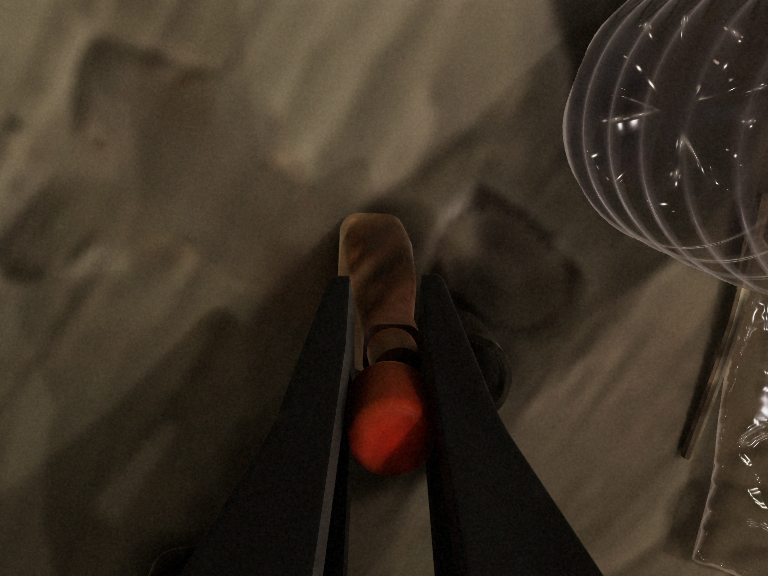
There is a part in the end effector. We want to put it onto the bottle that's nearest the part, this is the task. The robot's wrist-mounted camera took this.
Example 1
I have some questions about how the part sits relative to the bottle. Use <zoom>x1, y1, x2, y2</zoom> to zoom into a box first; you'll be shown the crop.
<zoom>290, 300, 500, 510</zoom>
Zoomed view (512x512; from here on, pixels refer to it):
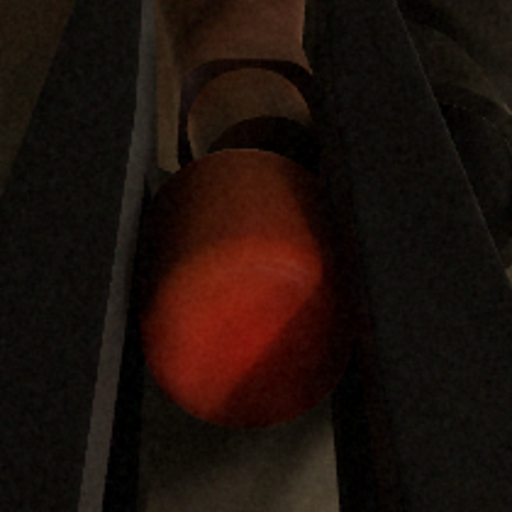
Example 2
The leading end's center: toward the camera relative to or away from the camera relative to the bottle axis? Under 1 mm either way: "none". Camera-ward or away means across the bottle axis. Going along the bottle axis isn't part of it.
Toward
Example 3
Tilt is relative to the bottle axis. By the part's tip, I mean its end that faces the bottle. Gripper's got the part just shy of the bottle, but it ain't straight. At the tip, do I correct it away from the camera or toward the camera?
Toward
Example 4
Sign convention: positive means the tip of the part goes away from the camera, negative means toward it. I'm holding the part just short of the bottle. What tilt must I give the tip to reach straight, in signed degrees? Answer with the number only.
-2
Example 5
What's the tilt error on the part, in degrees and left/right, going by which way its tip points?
5° right
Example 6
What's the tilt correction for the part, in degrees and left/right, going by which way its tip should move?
5° left
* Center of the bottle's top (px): (265, 176)
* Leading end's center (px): (241, 234)
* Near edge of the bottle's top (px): (247, 118)
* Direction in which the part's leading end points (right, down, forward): [-0.02, -0.30, 0.95]
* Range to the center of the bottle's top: 11.9 cm
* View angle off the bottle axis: 26°
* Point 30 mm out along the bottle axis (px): (343, 411)
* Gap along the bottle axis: 13.0 mm
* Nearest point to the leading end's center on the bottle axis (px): (293, 262)
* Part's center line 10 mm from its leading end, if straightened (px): (263, 313)
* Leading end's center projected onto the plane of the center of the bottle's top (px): (218, 150)
